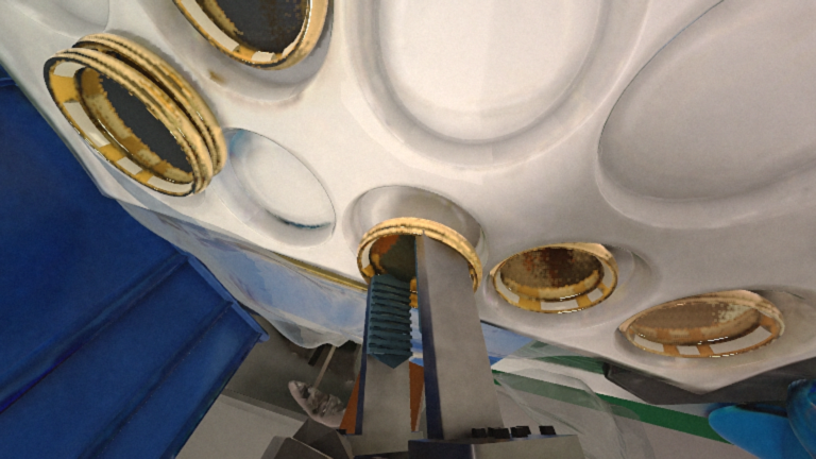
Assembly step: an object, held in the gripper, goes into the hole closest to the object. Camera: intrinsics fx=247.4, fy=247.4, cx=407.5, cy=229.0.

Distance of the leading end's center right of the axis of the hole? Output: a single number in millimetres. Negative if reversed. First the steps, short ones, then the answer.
Leading end at [418, 261], hole at [411, 246]
Gap along the axis ≈ 9.8 mm
Pushed straight in, it lands at [422, 248]
Its miss has a component of 11.6 px right
Scale that way ≈ 1.72 px/mm
Offset = 11.6 / 1.72 = 6.7 mm
So: 6.7

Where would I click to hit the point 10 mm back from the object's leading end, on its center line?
[415, 276]

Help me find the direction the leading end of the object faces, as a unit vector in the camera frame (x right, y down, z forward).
[0.23, -0.66, 0.71]

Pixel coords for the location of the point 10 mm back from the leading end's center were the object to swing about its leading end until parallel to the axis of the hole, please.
[414, 275]
